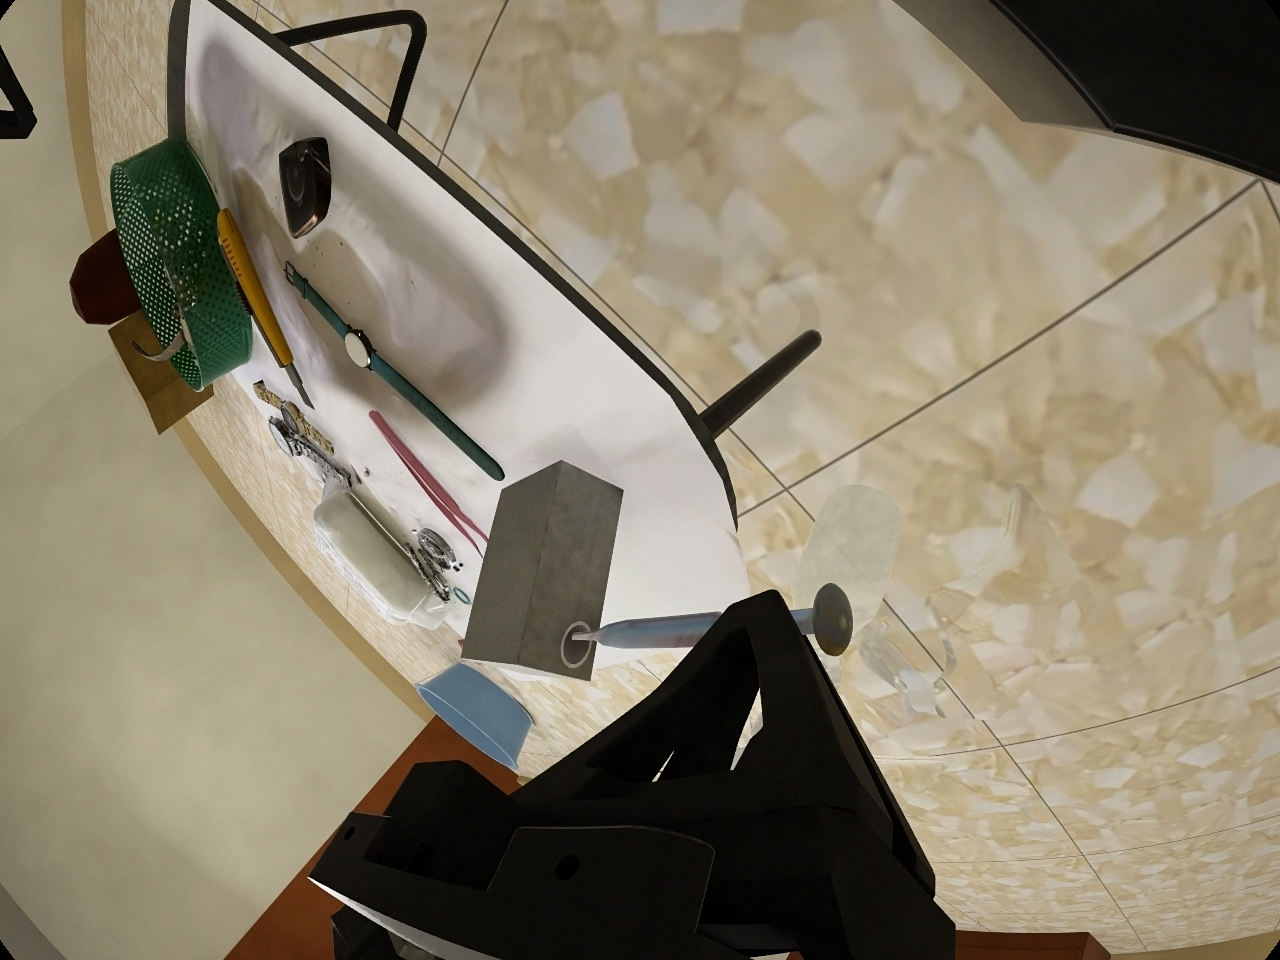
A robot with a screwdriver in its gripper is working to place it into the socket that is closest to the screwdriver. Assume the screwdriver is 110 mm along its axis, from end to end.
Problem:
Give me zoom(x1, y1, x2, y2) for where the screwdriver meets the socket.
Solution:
zoom(530, 580, 640, 690)
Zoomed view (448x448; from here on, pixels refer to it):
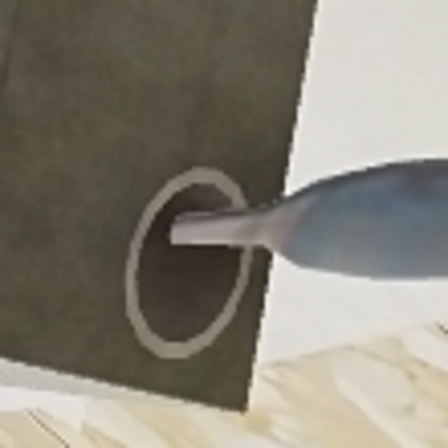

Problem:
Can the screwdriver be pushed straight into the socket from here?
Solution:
No. Shift the screwdriver 0.31 cm toward the bottom of the picture. Then guide it straight in.

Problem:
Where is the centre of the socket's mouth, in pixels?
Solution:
x=190, y=262

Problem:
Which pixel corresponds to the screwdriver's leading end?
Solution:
x=175, y=228

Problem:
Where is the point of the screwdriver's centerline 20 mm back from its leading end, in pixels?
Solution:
x=303, y=226

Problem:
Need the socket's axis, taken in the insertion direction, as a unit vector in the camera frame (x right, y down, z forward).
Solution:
[-0.65, 0.23, 0.73]

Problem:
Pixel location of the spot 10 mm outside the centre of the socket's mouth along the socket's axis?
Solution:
x=253, y=263

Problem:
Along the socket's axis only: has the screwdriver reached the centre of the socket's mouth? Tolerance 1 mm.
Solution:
yes

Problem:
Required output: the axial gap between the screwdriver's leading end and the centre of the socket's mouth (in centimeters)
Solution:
0.02 cm

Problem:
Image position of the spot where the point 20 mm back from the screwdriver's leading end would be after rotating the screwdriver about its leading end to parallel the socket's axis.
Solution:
x=307, y=227

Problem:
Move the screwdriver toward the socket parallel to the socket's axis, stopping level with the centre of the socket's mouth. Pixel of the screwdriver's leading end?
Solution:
x=174, y=228
